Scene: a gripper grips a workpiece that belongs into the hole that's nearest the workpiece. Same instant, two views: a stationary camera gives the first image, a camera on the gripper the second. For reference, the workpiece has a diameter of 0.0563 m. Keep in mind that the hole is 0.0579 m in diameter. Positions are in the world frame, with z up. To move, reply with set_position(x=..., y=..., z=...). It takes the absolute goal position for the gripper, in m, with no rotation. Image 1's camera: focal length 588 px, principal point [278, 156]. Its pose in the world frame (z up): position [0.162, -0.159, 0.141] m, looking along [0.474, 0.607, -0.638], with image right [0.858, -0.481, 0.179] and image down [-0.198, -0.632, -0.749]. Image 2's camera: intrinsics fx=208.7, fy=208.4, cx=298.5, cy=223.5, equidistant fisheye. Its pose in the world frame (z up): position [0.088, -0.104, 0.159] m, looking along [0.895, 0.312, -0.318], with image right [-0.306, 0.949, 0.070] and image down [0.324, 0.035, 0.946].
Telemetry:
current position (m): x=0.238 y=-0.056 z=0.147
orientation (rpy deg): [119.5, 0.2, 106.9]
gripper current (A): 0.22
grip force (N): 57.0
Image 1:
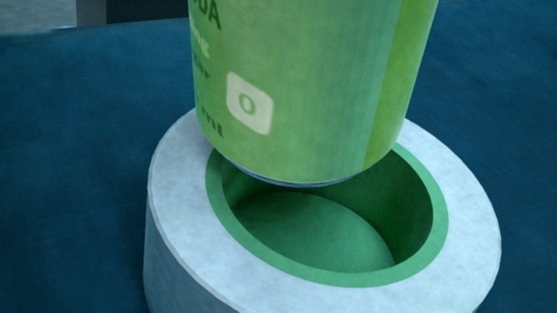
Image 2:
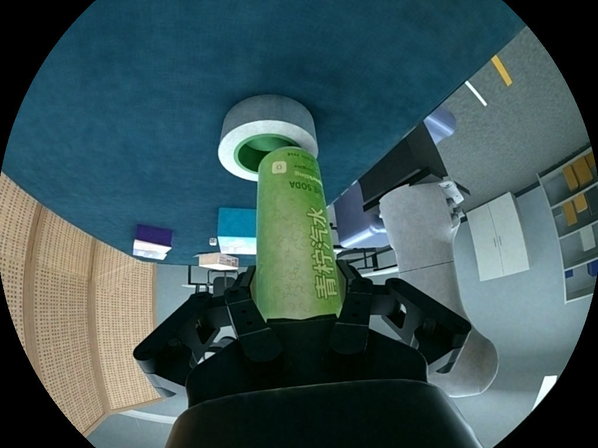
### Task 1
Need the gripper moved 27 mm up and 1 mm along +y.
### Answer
set_position(x=0.238, y=-0.055, z=0.174)
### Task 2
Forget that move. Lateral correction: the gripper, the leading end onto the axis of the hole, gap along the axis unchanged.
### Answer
set_position(x=0.238, y=-0.076, z=0.147)
